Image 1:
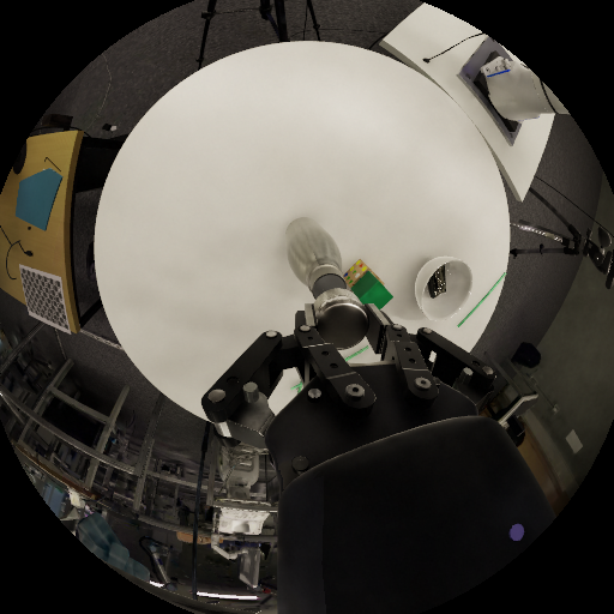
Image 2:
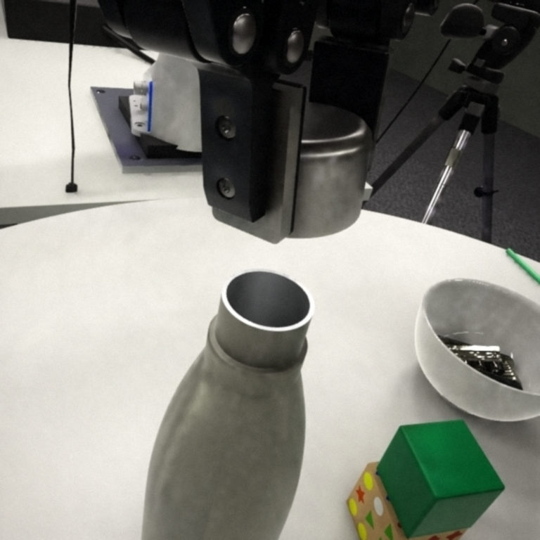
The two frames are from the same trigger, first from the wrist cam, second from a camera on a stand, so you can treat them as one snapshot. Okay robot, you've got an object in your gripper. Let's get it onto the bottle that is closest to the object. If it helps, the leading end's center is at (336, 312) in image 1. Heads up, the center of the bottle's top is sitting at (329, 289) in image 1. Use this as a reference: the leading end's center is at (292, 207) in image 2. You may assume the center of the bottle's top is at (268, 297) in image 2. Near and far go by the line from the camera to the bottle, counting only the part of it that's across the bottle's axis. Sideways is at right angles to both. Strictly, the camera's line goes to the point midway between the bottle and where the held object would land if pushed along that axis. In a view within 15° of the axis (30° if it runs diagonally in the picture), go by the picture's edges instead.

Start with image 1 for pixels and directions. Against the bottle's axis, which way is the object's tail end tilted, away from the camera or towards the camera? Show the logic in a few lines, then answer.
Leading end at (336, 312)
20 mm back along its center line: (341, 323)
If it were straight, that would be at (342, 326)
The difference has a component of 3.5 px towards the camera
At about 1.13 px/mm, that's 3.5 / 1.13 = 3.1 mm
Its tail end leans asin(3.1 / 20) = 9° that way, so its leading end points away from the camera
=> towards
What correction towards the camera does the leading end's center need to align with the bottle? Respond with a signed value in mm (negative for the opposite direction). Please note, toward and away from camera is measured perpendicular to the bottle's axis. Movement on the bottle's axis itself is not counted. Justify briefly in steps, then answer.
Image 1: leading end at (336, 312), bottle at (329, 289)
Image 2: leading end at (292, 207), bottle at (268, 297)
Let g be the gap along the axis, d the offset away from image 1's camera, and s the offset to the right in image 1
s ≈ -2.6 mm
In image 1 it looks 17.8 mm out along the axis: 0.48 g + 0.88 d + 0.01 s = 17.8
In image 2 it looks 27.0 mm out along the axis: 0.78 g + 0.62 s = 27.0
Solving: g = 36.7 mm, d = 0.2 mm
=> 0.2
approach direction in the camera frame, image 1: [-0.12, -0.50, 0.86]
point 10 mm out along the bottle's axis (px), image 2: (274, 274)
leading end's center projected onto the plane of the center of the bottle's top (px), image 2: (268, 302)
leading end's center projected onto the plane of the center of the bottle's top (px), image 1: (327, 291)
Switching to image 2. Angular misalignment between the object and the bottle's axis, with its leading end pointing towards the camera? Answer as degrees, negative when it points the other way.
0
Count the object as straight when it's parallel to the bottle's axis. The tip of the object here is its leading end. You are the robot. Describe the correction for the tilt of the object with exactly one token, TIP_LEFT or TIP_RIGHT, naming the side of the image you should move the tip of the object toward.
TIP_LEFT
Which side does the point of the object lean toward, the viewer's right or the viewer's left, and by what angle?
The viewer's right, 9°
